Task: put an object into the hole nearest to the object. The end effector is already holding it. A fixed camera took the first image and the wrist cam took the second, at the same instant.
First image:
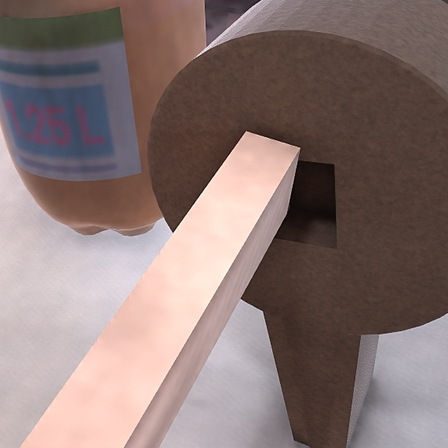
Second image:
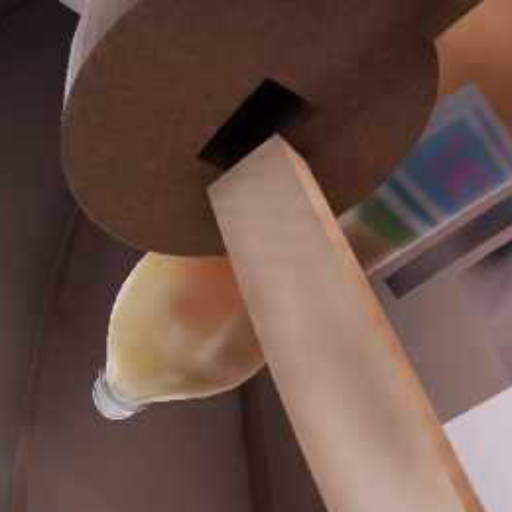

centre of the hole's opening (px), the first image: (300, 203)
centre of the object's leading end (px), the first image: (267, 173)
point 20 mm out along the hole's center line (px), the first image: (268, 258)
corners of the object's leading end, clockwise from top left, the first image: (246, 131), (300, 147), (286, 213), (237, 196)
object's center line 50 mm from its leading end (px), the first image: (161, 343)
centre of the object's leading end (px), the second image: (256, 174)
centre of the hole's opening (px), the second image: (257, 132)
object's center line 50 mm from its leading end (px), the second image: (335, 354)
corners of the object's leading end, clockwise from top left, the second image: (206, 188), (277, 132), (306, 162), (239, 212)
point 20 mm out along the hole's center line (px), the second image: (279, 193)
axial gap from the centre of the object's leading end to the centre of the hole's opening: 1.9 mm
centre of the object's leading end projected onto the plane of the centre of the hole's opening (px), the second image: (255, 169)
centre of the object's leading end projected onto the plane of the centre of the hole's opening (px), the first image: (270, 169)

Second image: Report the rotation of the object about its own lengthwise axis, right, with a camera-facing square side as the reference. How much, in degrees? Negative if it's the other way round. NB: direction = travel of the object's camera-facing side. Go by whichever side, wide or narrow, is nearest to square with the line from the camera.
-19

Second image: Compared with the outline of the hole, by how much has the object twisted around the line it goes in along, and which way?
Clockwise, 14°.

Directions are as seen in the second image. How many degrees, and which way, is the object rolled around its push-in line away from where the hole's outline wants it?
14° clockwise.

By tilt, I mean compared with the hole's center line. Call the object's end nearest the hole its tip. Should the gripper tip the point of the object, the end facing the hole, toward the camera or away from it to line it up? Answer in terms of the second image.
Toward the camera

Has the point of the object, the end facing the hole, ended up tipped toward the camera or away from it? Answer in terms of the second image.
Away from it

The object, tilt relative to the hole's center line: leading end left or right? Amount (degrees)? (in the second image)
left, 3°

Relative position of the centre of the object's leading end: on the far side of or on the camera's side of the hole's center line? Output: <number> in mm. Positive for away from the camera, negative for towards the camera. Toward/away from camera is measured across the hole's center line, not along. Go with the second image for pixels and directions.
10.0

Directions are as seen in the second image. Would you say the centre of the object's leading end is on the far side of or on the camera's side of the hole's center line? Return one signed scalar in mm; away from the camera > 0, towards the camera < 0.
10.0

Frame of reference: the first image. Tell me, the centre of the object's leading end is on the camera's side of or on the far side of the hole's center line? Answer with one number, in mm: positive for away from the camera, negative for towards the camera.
-3.8

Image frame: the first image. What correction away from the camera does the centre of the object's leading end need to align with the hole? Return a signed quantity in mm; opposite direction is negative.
3.8

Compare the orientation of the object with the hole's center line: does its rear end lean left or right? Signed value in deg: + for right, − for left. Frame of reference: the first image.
2
